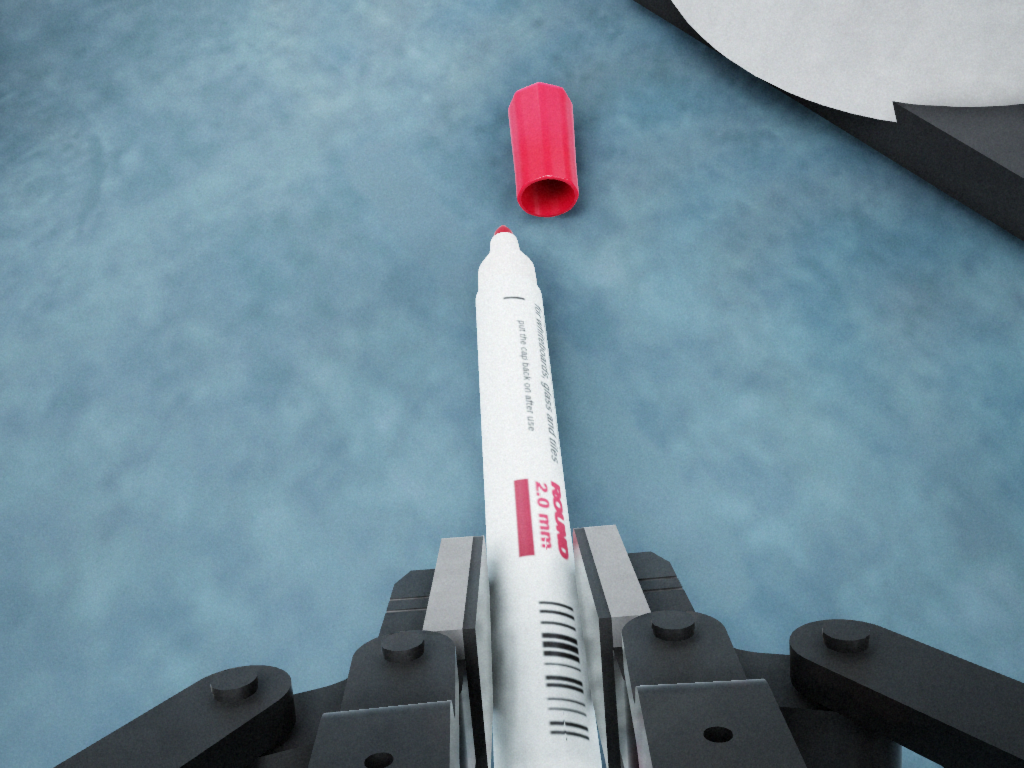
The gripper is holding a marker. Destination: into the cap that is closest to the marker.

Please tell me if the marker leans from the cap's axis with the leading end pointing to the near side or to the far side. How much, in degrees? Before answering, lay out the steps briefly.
If it were straight, the marker would be seen about 50° from end-on
It's seen about 36° from end-on
Its rear end leans 50 - 36 = 14° to the near side, so its leading end points to the far side
Answer: Far side, 14 deg
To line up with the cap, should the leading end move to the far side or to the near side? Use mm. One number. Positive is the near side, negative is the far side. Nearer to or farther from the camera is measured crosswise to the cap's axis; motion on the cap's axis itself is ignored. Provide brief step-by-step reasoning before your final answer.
Leading end at (502, 227), cap at (547, 197)
Gap along the axis ≈ 12.3 mm
Pushed straight in, it lands at (500, 188)
Its miss has a component of 12.9 px to the near side
Scale that way ≈ 2.76 px/mm
Offset = 12.9 / 2.76 = 4.7 mm
Answer: -4.7
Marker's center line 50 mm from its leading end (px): (515, 376)
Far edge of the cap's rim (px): (548, 215)
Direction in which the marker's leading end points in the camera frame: [-0.06, -0.71, 0.70]
